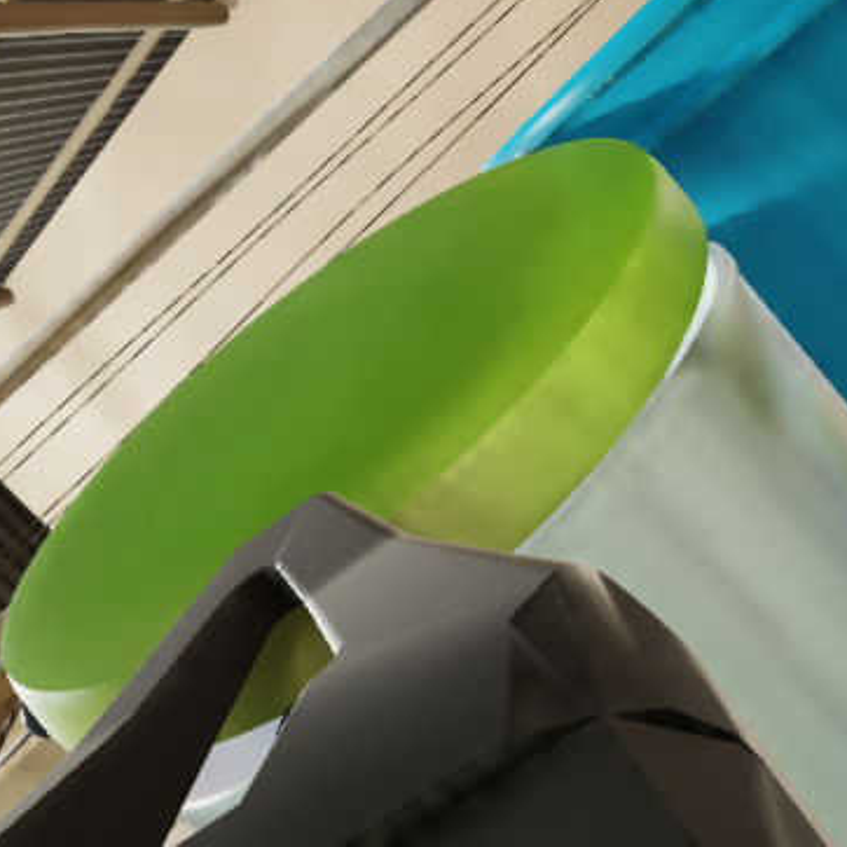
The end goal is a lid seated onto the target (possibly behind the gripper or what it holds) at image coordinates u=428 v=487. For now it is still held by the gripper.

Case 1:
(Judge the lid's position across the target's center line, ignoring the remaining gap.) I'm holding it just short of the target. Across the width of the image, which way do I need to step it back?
To the right.

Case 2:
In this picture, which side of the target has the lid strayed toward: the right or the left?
It has strayed toward the left.

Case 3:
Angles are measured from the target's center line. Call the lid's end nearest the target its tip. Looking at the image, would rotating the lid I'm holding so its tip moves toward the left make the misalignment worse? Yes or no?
Yes

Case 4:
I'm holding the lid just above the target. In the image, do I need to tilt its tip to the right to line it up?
Yes

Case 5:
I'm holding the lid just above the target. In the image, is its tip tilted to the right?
No

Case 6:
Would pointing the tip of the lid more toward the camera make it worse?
No

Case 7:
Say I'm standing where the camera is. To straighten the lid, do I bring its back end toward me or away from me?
Away

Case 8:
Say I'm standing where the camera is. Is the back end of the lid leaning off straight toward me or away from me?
Toward
